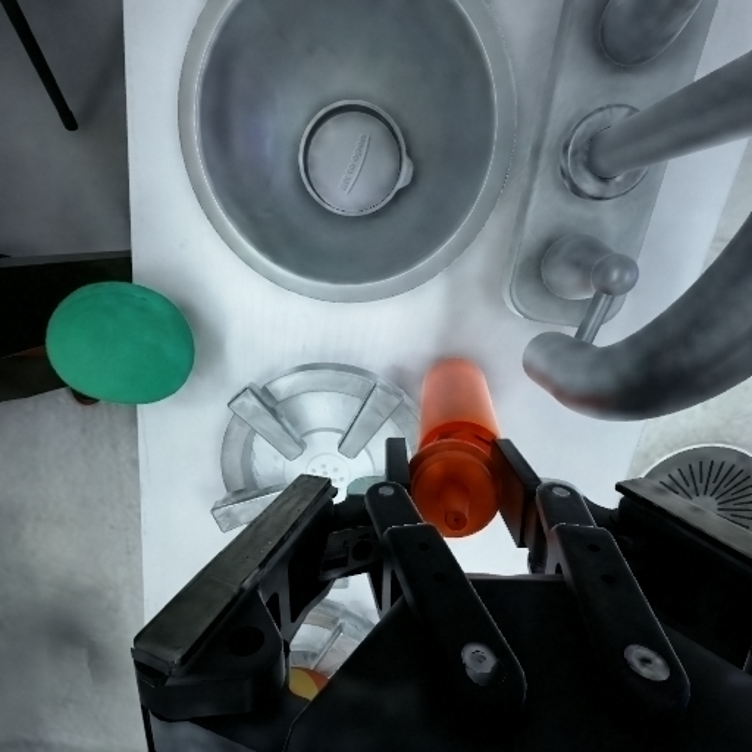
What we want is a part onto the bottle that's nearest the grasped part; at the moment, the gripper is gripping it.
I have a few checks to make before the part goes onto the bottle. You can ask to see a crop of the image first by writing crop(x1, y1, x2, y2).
crop(350, 400, 570, 620)
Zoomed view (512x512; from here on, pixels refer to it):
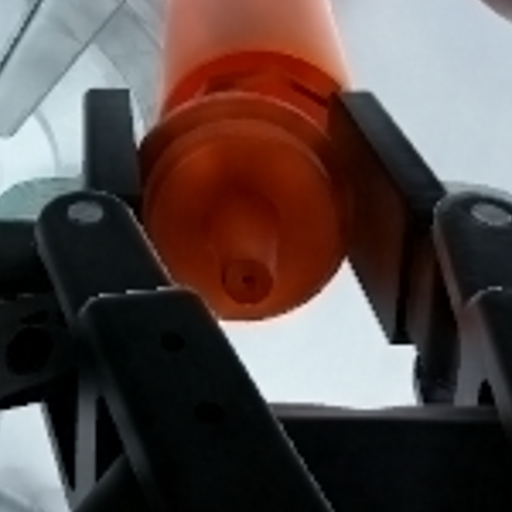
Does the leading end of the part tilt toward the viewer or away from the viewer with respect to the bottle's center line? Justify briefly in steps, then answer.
If it were straight, the part would be seen about 32° from end-on
It's seen about 19° from end-on
Its tail end leans 32 - 19 = 13° toward the viewer, so its leading end points away from the viewer
So: Away
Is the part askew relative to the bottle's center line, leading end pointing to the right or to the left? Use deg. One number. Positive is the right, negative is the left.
-3
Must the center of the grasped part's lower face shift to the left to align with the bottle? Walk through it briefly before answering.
Leading end at (235, 201), bottle at (259, 151)
Gap along the axis ≈ 14.5 mm
Pushed straight on, it lands at (227, 155)
Its miss has a component of 31.8 px to the left
Scale that way ≈ 5.97 px/mm
Offset = 31.8 / 5.97 = 5.3 mm
So: No
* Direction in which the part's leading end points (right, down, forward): [0.07, -0.07, 1.00]
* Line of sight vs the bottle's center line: 30°
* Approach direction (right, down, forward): [0.07, -0.30, 0.95]
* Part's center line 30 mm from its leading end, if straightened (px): (258, 328)
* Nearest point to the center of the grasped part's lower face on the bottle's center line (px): (270, 197)
